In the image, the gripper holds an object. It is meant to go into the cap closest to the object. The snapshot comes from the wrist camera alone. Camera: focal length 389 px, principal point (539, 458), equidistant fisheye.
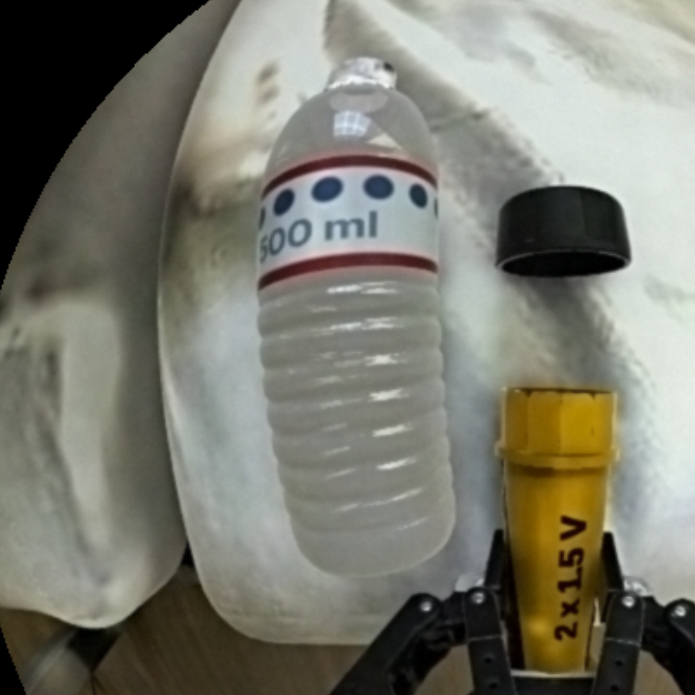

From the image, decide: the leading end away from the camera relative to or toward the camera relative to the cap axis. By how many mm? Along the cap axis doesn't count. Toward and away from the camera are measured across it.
Unclear from this view: probably between 5.0 mm toward and 8.0 mm away. A closer look or another angle would help.

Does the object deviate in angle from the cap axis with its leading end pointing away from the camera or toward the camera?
away

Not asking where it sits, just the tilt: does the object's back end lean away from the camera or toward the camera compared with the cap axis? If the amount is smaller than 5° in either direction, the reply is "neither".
neither

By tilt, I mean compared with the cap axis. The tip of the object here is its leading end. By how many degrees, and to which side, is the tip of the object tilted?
4° to the right

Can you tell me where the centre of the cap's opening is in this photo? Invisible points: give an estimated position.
(563, 265)

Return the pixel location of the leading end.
(559, 390)

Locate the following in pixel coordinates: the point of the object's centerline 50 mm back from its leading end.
(554, 509)

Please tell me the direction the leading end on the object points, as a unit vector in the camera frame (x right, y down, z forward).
[0.03, -0.98, -0.21]

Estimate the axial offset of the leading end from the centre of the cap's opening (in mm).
49.0 mm

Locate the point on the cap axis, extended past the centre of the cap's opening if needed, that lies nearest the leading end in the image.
(568, 391)

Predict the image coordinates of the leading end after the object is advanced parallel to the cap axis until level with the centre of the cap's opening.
(554, 268)

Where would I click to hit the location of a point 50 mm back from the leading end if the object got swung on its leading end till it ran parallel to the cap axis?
(563, 507)
